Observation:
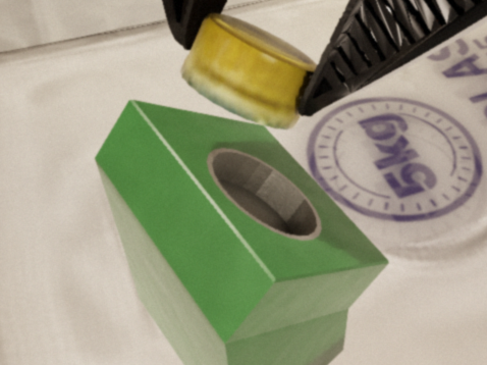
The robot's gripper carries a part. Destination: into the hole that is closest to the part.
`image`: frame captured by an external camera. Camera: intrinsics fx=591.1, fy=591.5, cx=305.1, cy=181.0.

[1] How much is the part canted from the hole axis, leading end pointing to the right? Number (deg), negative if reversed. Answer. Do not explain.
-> 8

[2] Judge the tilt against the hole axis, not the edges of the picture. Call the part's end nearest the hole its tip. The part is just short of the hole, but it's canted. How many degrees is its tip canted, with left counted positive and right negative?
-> -8°

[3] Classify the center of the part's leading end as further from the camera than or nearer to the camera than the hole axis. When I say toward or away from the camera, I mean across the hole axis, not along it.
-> further

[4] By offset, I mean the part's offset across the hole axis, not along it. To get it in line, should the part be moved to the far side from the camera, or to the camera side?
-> To the camera side, 1 mm.

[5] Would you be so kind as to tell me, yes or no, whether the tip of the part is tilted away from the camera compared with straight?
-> No
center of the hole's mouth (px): [266, 192]
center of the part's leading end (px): [239, 97]
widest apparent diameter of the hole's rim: 125 px
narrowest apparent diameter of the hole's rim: 49 px
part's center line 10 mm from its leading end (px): [258, 56]
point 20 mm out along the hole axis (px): [315, 125]
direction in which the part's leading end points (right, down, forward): [-0.45, 0.83, 0.33]
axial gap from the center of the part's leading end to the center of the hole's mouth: 15 mm
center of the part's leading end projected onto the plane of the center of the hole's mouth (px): [206, 147]
